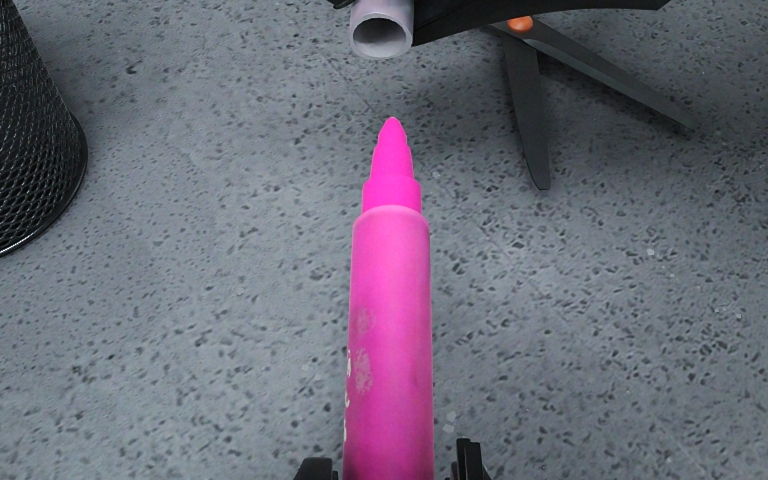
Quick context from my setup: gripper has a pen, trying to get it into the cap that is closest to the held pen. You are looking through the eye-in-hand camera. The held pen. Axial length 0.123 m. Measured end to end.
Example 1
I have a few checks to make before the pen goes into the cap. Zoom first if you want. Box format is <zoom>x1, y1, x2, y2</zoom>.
<zoom>260, 0, 590, 330</zoom>
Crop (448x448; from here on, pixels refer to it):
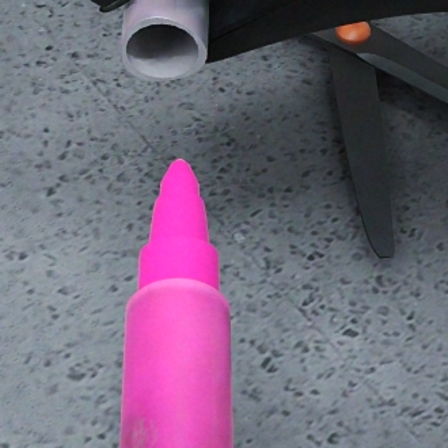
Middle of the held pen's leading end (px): [180, 161]
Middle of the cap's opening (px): [162, 51]
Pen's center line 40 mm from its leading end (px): [177, 401]
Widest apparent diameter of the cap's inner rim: 72 px
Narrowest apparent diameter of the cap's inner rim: 54 px
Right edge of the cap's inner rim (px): [199, 53]
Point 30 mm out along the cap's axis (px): [154, 189]
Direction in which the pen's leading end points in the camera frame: [0.01, -0.89, 0.46]
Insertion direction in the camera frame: [0.04, -0.86, 0.51]
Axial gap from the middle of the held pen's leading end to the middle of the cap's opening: 28.3 mm
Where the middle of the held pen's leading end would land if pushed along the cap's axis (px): [185, 30]
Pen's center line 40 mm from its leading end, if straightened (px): [170, 394]
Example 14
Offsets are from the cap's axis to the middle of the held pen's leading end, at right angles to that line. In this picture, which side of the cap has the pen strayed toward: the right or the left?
It has strayed toward the right.
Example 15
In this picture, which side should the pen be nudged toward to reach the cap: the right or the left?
It should be nudged toward the left.
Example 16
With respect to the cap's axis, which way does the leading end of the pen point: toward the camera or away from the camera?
Toward
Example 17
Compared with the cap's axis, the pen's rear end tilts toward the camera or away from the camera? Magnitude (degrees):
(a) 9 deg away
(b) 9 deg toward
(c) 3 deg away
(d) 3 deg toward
c
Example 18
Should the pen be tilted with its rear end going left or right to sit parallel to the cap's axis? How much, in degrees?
Left, 1 deg
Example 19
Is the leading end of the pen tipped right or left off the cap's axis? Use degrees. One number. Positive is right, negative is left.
-1
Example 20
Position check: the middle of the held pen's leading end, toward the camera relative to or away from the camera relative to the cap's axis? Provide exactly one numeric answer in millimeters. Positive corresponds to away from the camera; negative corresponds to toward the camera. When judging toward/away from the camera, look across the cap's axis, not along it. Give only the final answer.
-5.2
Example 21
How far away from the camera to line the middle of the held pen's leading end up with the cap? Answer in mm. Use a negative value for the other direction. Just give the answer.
5.2
